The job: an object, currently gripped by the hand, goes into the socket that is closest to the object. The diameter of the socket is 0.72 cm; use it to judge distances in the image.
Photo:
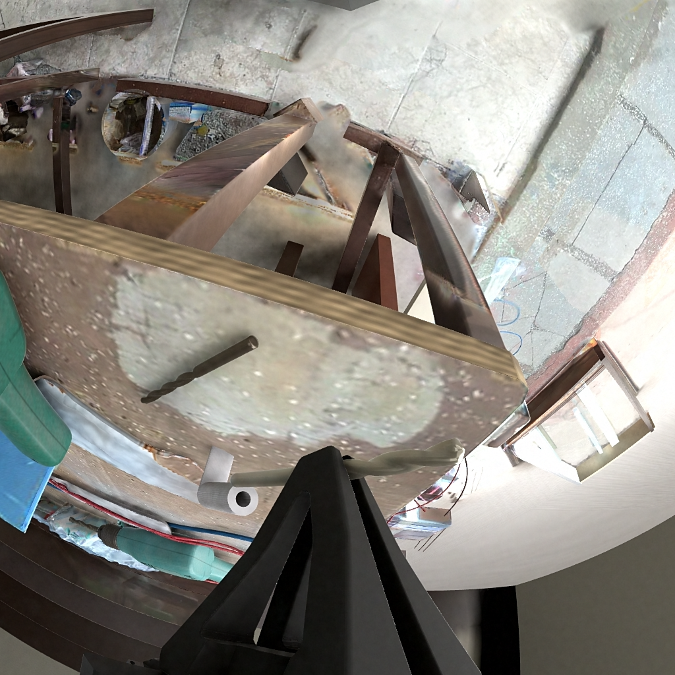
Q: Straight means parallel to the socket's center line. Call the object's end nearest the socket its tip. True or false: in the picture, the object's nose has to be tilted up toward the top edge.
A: True

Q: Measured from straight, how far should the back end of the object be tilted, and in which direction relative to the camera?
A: 5°, toward the camera

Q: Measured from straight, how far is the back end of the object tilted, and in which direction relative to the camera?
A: 5°, away from the camera

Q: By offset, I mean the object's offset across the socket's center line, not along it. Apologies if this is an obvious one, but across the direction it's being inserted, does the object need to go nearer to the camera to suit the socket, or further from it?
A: further

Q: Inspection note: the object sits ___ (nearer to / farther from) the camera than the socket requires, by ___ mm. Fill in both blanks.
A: Nearer to, 5.5 mm

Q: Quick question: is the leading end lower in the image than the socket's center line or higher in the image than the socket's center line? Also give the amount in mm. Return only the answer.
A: Higher, 8.2 mm

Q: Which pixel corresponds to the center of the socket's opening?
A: x=243, y=499

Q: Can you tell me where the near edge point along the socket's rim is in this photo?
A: x=235, y=498

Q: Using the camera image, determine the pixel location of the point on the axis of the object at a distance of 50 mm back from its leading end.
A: x=315, y=473

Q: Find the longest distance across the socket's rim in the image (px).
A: 16 px

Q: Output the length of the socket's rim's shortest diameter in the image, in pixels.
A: 15 px

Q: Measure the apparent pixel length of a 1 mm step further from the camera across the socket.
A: 2.1

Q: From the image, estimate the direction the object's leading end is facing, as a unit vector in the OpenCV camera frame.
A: [-0.71, 0.35, 0.61]

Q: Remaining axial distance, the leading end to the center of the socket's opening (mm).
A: 4.6 mm

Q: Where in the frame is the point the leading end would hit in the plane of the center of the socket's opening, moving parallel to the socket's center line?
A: x=232, y=480
